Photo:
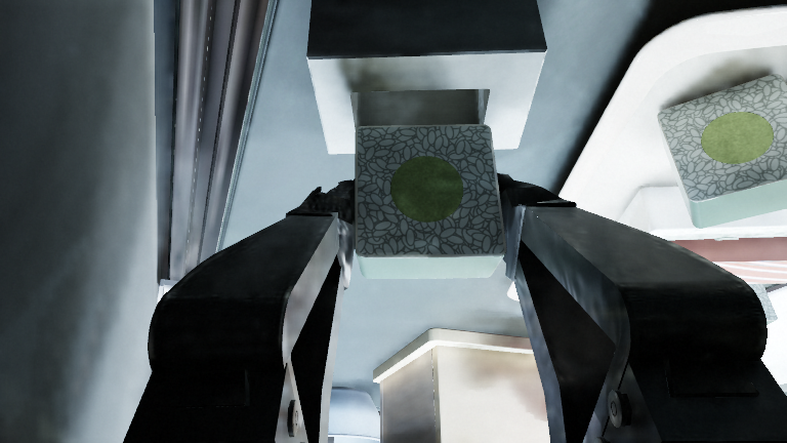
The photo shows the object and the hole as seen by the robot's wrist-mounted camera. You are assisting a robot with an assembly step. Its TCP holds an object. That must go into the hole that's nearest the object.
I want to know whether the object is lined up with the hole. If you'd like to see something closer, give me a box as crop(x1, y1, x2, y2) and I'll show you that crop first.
crop(300, 50, 560, 310)
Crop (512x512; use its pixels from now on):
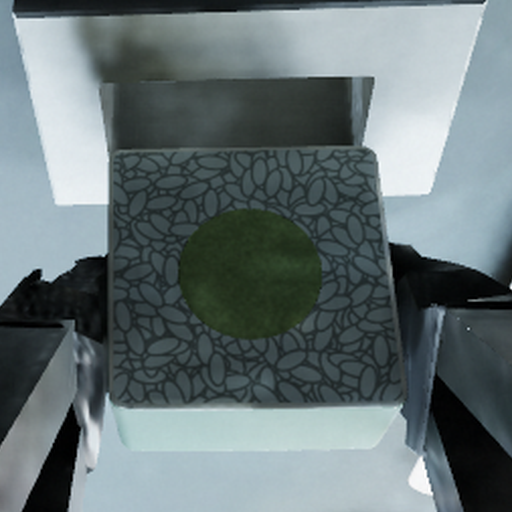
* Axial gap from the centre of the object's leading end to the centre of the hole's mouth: 8 mm
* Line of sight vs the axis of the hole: 50°
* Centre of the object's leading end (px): (239, 181)
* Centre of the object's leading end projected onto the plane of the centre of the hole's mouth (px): (237, 140)
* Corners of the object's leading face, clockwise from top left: (108, 147), (376, 142), (355, 211), (118, 215)
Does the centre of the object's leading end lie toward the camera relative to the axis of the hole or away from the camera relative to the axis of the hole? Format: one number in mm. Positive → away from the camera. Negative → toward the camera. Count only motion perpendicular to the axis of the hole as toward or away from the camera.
2
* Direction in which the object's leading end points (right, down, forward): [-0.01, -0.94, 0.34]
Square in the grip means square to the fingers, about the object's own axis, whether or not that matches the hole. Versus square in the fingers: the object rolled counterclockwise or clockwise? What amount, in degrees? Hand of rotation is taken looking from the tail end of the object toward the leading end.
0°
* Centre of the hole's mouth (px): (235, 132)
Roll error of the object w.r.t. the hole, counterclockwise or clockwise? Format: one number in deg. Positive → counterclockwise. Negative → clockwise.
-1
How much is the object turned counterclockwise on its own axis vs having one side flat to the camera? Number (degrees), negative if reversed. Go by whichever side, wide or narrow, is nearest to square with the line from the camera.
-3
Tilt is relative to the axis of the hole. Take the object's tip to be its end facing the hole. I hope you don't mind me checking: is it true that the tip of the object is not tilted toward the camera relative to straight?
No
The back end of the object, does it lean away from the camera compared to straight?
Yes
